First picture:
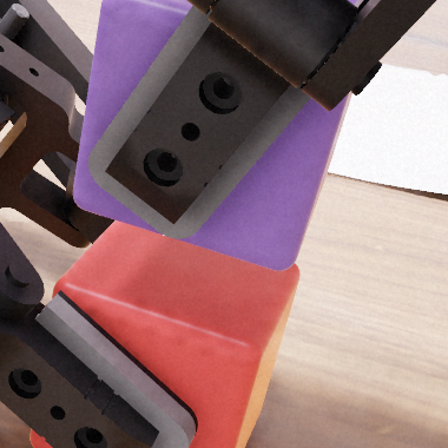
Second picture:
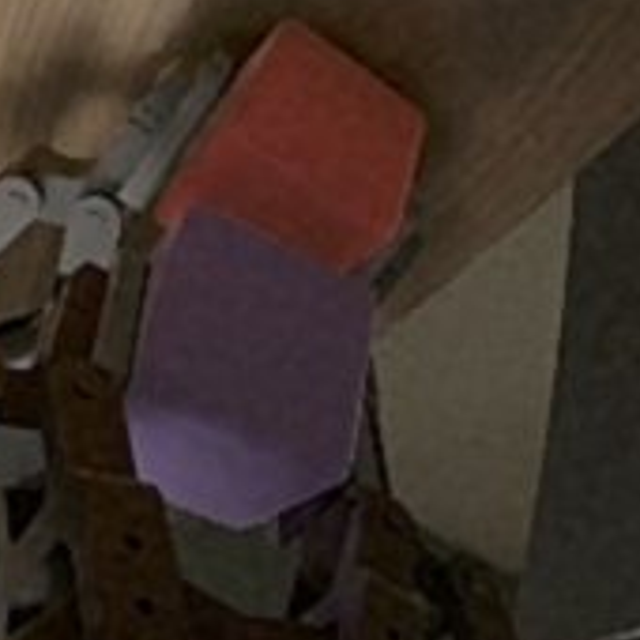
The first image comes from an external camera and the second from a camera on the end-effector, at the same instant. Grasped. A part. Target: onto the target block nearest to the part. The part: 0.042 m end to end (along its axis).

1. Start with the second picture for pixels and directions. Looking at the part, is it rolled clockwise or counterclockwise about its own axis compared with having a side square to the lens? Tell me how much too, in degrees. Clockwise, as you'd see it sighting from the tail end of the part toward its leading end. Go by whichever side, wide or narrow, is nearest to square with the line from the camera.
clockwise, 19.2°
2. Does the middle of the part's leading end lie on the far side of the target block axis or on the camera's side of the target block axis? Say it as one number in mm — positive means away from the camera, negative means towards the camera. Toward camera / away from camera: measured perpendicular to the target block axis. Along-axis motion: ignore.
-0.1
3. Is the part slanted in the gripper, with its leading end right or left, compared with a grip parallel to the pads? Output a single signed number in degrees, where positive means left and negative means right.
-0.3
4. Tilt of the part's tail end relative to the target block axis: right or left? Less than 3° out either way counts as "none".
right
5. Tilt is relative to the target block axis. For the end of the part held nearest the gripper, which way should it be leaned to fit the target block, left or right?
left
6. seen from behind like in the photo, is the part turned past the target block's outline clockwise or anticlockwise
anticlockwise
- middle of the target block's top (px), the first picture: (186, 269)
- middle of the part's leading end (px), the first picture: (204, 192)
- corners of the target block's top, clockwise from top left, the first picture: (126, 204), (302, 259), (258, 349), (54, 280)
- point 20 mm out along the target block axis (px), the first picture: (206, 179)
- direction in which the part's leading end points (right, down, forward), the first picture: [-0.16, 0.80, 0.58]
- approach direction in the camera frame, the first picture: [-0.17, 0.85, 0.49]
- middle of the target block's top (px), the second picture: (266, 229)
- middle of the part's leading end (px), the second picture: (242, 289)
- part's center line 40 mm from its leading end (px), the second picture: (197, 465)
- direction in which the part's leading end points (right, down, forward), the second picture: [0.24, -0.82, 0.51]
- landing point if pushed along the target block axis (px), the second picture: (267, 229)
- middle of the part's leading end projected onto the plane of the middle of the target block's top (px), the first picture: (186, 269)
